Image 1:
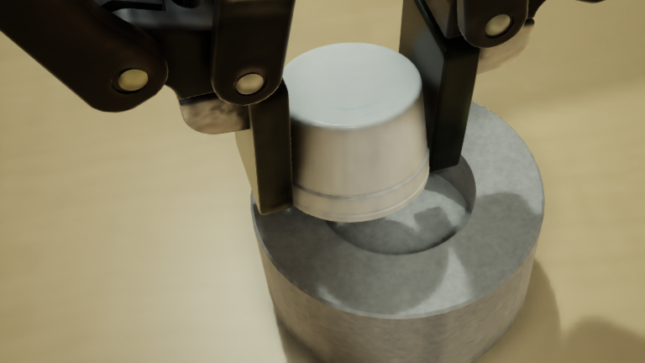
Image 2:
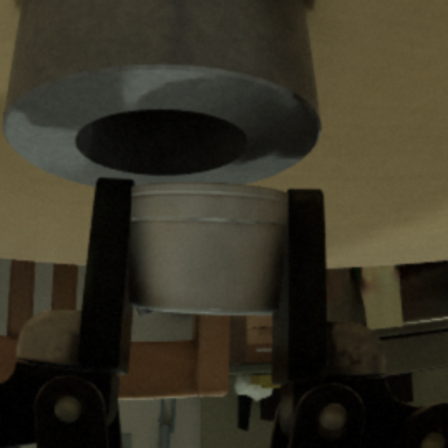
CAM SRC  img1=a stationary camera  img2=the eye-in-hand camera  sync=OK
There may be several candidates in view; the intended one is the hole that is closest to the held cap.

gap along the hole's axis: 10 mm
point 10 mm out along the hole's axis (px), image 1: (395, 159)
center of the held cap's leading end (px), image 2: (209, 194)
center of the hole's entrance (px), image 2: (161, 146)
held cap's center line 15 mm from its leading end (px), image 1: (349, 114)

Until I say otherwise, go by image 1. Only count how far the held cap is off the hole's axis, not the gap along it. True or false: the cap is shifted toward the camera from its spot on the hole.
True
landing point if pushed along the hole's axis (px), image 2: (208, 147)
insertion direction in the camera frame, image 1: [0.07, 0.61, 0.79]
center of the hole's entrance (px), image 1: (395, 187)

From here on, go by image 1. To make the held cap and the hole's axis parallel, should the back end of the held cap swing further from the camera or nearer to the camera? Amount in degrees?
10° nearer

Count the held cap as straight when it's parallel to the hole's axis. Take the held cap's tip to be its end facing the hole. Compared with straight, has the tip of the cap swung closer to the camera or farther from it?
closer
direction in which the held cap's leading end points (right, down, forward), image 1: [0.07, 0.75, 0.66]
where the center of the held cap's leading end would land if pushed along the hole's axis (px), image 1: (354, 198)
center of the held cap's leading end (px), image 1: (352, 169)
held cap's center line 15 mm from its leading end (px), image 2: (205, 268)

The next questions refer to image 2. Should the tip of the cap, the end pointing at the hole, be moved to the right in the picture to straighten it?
No

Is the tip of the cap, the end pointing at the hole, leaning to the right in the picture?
Yes
